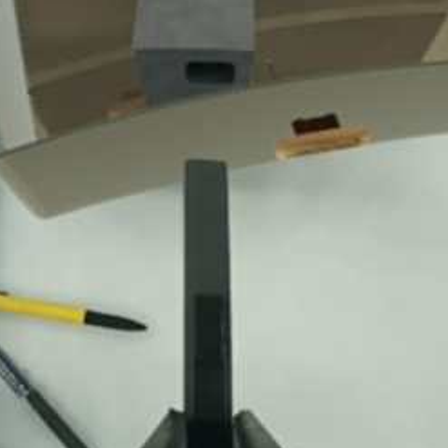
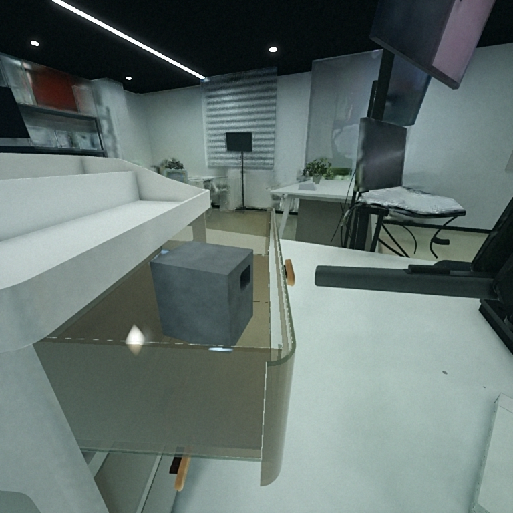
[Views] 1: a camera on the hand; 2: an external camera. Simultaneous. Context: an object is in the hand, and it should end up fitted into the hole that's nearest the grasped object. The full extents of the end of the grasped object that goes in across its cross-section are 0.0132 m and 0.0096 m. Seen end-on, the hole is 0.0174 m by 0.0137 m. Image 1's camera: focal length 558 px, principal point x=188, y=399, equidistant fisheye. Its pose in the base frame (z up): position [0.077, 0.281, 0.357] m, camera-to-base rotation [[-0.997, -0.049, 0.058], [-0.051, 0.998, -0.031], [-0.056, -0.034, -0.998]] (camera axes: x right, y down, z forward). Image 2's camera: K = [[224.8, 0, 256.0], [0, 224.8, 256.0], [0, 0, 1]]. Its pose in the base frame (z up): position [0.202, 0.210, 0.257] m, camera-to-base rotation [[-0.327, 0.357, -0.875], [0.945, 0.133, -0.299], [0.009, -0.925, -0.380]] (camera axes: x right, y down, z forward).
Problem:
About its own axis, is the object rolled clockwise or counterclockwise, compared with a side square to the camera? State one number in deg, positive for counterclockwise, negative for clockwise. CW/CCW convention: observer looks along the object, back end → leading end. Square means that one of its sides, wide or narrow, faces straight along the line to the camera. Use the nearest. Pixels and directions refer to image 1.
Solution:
-5

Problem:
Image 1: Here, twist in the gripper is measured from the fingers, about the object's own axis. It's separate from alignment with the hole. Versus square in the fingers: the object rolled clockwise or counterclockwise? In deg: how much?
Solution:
Clockwise, 5°

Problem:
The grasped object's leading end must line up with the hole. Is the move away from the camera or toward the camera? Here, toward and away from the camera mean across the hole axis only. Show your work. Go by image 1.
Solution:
Image 1: leading end at x=204, y=164, hole at x=210, y=73
Image 2: leading end at x=314, y=275, hole at x=245, y=278
Let g be the gap along the axis, d the offset away from image 1's camera, and s the offset to the right in image 1
s ≈ -0.3 mm
In image 1 it looks 28.6 mm out along the axis: 0.82 g + 0.58 d = 28.6
In image 2 it looks -8.3 mm across the axis (down is positive): 0.89 d - 0.45 s = -8.3
Solving: g = 41.6 mm, d = -9.5 mm
Answer: Away

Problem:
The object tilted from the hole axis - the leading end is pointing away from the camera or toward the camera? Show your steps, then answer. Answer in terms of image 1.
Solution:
If it were straight, the object would be seen about 64° from end-on
It's seen about 59° from end-on
Its back end leans 64 - 59 = 5° toward the camera, so its leading end points away from the camera
Answer: Away

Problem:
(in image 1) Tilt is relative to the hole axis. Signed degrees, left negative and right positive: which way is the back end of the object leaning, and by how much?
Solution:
+3°

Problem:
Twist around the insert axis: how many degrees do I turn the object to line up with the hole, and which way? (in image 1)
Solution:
7°, counterclockwise
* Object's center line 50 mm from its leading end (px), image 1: x=206, y=320
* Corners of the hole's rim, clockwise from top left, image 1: x=183, y=61, x=235, y=62, x=234, y=84, x=186, y=83
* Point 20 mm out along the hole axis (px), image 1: x=207, y=120
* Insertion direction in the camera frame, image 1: [0.05, -1.00, 0.03]
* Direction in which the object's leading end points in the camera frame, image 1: [0.00, -0.99, 0.11]
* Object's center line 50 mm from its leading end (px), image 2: x=417, y=281
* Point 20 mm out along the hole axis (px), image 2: x=276, y=283
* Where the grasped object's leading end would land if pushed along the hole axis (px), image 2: x=245, y=264
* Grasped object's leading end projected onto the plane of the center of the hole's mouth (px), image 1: x=209, y=57
